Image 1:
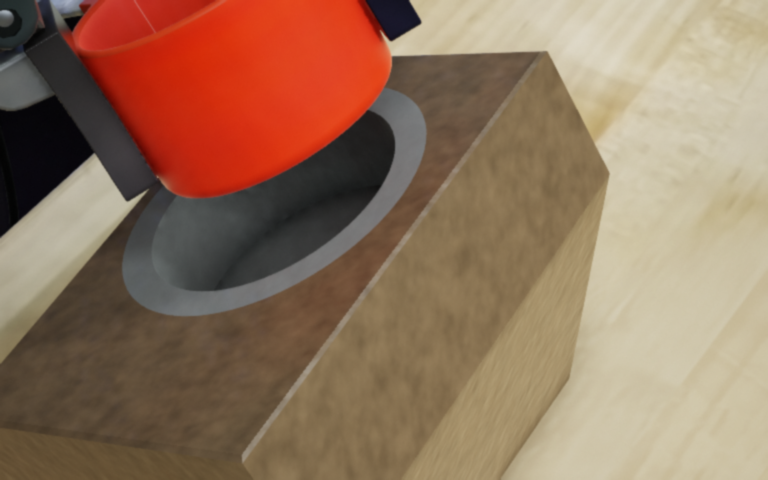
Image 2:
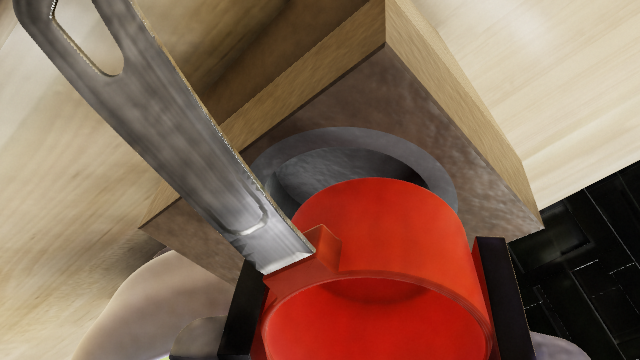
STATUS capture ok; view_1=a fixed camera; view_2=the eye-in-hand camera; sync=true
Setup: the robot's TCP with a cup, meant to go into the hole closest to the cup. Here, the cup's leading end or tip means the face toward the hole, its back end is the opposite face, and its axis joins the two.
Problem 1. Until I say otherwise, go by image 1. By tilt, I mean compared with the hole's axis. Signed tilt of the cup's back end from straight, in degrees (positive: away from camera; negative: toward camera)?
+8°
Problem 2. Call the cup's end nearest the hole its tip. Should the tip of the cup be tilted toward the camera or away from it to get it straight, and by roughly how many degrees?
Away from the camera, 8°
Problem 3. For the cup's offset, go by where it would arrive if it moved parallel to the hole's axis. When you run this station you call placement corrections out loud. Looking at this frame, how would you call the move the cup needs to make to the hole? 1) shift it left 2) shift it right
1
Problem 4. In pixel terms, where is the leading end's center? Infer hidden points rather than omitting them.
[282, 126]
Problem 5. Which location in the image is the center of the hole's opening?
[271, 195]
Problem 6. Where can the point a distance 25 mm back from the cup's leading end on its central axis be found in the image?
[217, 18]
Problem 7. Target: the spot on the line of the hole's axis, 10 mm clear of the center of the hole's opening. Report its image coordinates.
[247, 157]
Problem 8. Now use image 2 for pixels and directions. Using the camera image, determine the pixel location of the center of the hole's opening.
[346, 213]
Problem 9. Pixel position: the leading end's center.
[374, 243]
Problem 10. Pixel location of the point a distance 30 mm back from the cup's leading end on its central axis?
[372, 332]
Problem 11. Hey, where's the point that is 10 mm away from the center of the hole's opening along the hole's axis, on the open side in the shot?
[344, 238]
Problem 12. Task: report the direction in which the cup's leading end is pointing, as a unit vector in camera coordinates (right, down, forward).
[0.11, -0.58, 0.81]
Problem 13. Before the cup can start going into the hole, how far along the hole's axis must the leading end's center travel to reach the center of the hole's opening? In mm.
11.8 mm
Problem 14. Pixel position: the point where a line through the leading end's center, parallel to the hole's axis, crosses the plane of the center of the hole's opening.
[374, 213]
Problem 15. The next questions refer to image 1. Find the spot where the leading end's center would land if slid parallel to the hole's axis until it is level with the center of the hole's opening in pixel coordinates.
[310, 171]
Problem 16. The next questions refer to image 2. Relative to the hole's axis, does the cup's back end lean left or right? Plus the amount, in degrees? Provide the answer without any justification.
0°
